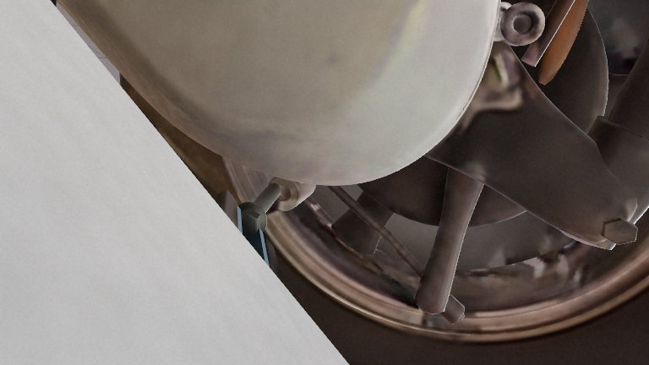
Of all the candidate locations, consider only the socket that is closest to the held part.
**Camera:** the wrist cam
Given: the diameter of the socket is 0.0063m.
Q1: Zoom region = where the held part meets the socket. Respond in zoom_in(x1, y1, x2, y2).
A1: zoom_in(210, 140, 310, 240)
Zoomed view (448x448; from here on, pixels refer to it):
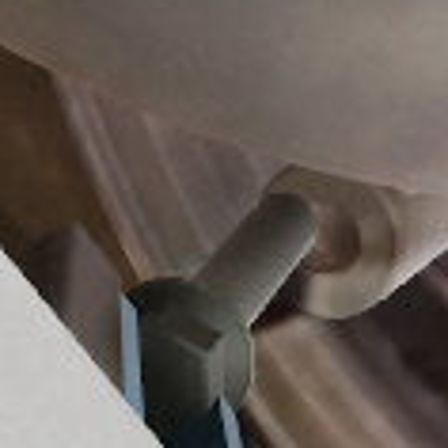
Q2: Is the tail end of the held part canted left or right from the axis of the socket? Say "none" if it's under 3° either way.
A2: right
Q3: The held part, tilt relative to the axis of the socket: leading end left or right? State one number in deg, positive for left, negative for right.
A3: 6
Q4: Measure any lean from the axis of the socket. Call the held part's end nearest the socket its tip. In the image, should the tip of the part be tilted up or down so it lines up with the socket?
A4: down
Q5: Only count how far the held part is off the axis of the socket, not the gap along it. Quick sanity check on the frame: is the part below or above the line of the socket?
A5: Above
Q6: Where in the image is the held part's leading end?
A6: [285, 222]
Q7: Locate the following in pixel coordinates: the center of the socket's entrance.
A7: [324, 241]
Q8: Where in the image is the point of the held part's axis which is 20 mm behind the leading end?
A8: [226, 294]
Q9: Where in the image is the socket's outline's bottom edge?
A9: [324, 275]
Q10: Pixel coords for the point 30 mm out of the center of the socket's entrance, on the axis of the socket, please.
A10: [206, 326]
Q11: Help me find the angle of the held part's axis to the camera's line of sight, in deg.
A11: 22
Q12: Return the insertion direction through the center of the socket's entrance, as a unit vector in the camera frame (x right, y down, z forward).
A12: [0.25, -0.21, 0.95]
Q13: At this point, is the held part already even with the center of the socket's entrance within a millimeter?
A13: no
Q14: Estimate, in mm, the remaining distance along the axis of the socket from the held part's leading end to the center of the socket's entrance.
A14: 11.8 mm
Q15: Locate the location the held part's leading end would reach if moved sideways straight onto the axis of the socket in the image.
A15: [281, 272]
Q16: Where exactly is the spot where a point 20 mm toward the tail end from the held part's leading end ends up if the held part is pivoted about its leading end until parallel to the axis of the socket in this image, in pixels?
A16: [202, 278]
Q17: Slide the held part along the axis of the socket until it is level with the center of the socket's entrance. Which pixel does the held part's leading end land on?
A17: [328, 193]
